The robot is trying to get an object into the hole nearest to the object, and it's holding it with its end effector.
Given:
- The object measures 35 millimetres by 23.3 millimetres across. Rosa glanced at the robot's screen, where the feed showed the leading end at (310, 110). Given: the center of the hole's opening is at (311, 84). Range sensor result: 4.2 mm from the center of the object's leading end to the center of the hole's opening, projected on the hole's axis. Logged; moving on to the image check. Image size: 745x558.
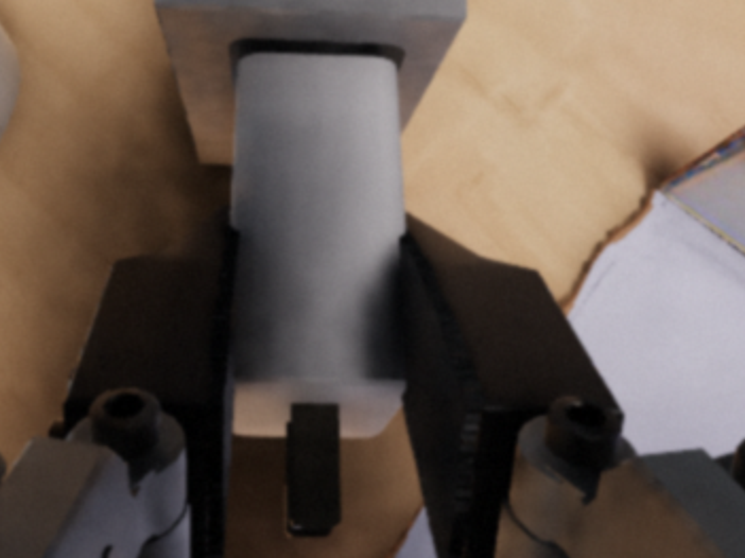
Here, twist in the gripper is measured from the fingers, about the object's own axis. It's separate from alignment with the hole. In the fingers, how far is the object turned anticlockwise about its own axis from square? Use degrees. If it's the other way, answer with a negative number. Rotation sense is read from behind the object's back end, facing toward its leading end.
-1
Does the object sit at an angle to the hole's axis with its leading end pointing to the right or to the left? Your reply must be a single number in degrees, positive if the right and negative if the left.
-2
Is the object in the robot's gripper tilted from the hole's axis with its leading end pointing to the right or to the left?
left
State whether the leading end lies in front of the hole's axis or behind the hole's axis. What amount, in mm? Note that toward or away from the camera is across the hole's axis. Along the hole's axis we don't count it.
behind, 1 mm
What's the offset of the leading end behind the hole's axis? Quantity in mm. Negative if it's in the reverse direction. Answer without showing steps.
1
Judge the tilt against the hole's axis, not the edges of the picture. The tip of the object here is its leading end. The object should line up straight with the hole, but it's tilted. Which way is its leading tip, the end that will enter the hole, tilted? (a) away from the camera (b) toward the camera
a
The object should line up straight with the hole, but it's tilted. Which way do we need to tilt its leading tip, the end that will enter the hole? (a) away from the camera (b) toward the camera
b
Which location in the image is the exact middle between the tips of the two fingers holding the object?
(311, 222)
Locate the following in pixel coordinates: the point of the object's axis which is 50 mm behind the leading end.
(311, 435)
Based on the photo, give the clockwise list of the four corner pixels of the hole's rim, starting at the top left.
(227, 36), (409, 45), (377, 120), (235, 114)
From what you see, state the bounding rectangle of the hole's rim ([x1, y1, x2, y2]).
[227, 36, 409, 120]
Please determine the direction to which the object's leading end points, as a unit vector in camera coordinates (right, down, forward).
[0.01, -0.88, 0.48]
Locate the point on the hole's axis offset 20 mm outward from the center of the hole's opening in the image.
(307, 206)
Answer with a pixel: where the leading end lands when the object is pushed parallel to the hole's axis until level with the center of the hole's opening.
(311, 86)
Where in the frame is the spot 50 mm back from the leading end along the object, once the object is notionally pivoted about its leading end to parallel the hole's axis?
(298, 440)
